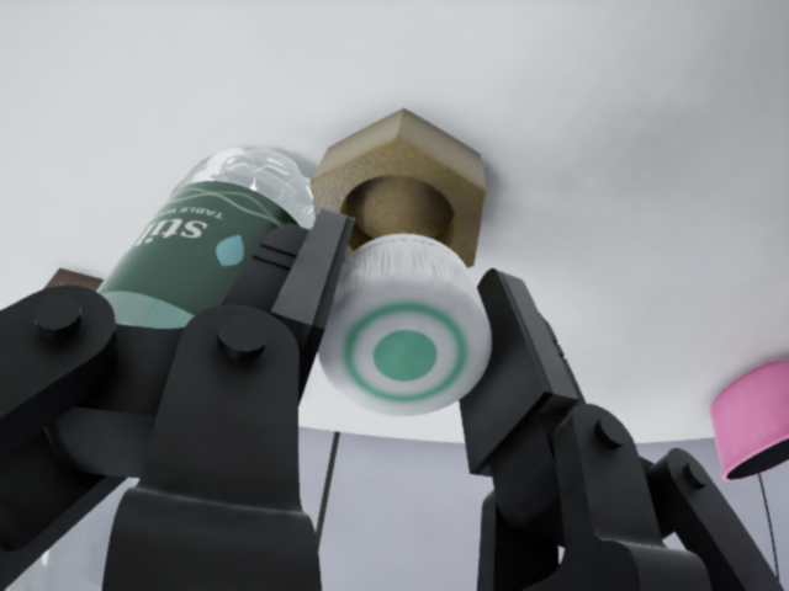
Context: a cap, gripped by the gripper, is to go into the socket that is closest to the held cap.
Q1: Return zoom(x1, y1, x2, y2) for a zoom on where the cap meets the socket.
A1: zoom(190, 30, 610, 450)
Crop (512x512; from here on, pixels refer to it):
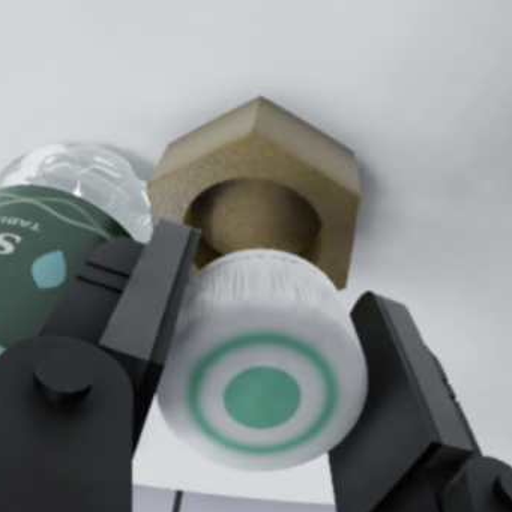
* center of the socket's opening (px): (252, 239)
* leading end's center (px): (259, 331)
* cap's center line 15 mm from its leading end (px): (261, 380)
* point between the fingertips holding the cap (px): (265, 326)
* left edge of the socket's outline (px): (181, 230)
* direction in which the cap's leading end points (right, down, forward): [-0.01, -0.47, 0.88]
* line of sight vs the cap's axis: 29°
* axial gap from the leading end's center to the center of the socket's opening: 38 mm
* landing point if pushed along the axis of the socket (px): (273, 210)
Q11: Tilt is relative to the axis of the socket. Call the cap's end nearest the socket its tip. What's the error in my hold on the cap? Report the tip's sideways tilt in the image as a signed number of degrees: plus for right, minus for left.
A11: -4°
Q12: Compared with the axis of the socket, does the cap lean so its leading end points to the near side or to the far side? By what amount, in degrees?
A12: far side, 20°
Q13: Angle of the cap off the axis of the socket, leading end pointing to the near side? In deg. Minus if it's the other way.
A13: -20
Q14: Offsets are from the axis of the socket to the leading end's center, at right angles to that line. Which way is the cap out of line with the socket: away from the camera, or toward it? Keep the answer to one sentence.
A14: It is out of line toward the camera.
